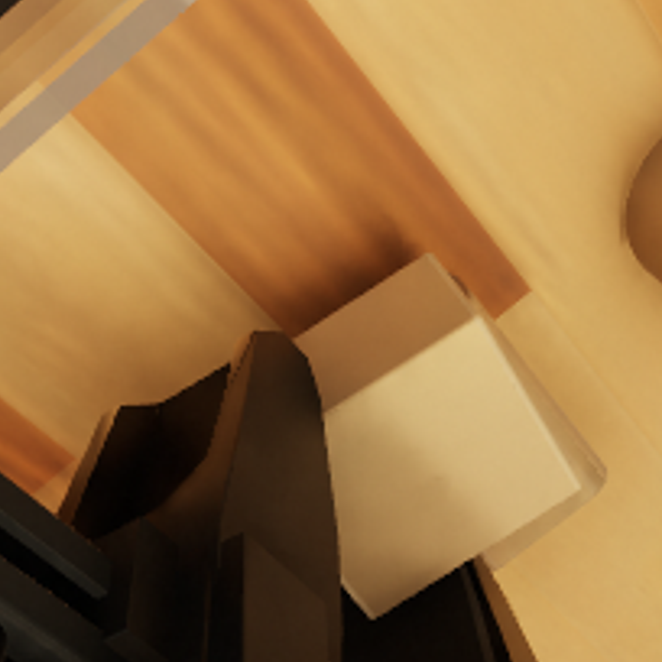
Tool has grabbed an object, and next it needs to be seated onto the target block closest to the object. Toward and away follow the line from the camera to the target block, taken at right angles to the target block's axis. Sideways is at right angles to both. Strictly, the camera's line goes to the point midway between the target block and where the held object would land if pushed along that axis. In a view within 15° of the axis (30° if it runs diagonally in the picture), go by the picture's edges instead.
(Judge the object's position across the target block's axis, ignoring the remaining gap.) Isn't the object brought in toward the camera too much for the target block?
Yes

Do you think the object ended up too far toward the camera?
Yes

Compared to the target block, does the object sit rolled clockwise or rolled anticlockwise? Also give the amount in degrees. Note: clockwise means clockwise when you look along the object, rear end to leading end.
Clockwise, 6 deg

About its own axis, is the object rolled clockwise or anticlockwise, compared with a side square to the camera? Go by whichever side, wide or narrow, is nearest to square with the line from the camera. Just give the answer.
Anticlockwise

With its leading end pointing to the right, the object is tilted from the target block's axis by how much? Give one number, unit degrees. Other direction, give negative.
1

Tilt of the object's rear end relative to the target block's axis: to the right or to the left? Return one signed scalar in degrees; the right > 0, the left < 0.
-1

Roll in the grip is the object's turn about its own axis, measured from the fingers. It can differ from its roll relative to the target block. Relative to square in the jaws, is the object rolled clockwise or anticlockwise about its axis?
Clockwise
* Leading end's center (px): (377, 396)
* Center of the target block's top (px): (482, 455)
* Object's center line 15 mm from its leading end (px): (417, 469)
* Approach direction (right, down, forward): [-0.27, -0.44, 0.86]
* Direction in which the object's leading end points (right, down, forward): [-0.25, -0.45, 0.86]
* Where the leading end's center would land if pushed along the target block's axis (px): (371, 387)
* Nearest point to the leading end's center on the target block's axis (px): (488, 464)
